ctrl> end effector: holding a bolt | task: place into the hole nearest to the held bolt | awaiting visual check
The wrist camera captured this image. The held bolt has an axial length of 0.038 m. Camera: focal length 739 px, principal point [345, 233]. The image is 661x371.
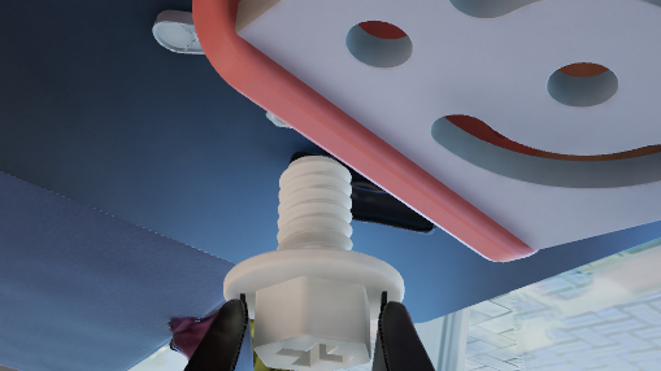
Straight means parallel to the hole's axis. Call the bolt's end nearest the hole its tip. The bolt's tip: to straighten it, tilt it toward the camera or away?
Toward, by 2°.

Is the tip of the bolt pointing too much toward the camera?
No

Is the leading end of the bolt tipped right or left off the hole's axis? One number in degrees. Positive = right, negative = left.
-11

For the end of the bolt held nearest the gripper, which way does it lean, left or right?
right

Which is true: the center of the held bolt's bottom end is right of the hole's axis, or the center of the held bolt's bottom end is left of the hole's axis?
Left

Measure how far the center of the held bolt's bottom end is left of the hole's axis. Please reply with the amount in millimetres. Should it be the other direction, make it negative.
6.8

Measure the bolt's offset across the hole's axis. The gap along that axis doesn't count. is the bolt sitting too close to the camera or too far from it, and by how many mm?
too close to the camera, 4.3 mm

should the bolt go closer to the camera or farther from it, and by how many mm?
farther from the camera, 4.3 mm

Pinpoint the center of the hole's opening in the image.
[378, 45]

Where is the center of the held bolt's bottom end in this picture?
[317, 170]

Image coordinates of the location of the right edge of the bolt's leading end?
[349, 172]

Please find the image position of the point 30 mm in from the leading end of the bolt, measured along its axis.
[316, 311]

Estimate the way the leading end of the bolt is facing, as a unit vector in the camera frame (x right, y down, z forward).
[-0.01, -0.89, 0.46]

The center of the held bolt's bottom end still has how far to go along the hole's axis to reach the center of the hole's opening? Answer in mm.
38.4 mm

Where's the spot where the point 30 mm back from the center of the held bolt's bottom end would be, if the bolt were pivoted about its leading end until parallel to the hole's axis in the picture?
[284, 309]

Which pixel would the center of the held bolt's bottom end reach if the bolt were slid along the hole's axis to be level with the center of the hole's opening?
[352, 25]
